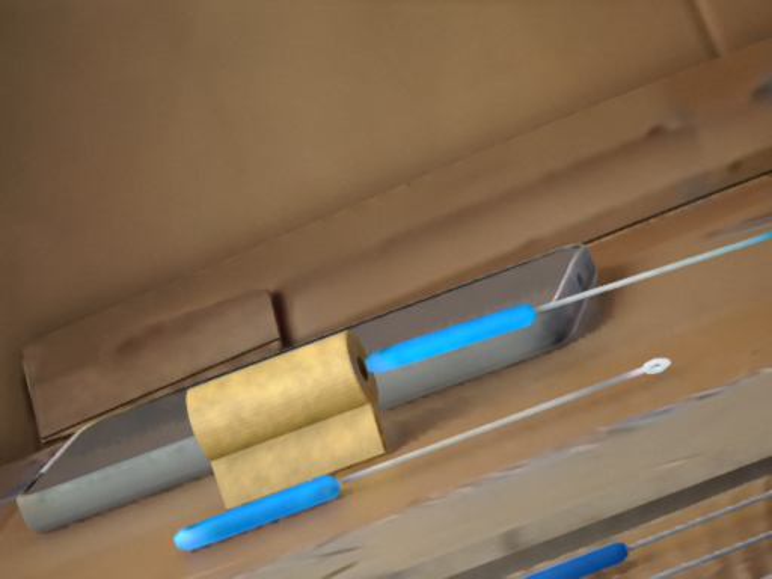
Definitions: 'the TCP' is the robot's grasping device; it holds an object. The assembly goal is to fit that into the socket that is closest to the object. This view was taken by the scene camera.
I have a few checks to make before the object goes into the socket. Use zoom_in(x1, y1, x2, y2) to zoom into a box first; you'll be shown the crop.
zoom_in(300, 310, 460, 470)
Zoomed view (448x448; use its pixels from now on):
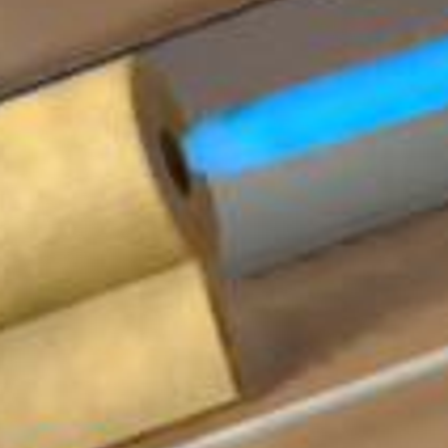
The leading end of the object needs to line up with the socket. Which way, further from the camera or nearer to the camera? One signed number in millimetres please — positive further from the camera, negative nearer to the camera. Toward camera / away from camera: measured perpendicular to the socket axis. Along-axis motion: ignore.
-1.9
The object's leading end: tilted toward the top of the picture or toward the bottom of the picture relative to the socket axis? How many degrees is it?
2° up
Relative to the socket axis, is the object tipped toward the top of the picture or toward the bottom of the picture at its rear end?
down
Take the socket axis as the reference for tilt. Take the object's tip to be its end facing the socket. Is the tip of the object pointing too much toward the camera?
Yes
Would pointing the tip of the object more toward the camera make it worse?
Yes
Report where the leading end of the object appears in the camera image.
(185, 154)
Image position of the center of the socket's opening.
(175, 162)
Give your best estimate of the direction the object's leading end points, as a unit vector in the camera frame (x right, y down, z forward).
[-0.95, 0.31, 0.10]
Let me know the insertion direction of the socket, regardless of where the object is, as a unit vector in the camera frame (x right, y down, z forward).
[-0.92, 0.34, 0.21]
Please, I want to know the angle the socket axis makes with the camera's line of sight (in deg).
77
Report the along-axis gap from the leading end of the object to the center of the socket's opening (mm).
0.7
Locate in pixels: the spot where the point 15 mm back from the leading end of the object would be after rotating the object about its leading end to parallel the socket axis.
(337, 98)
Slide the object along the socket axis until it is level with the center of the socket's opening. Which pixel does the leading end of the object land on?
(178, 157)
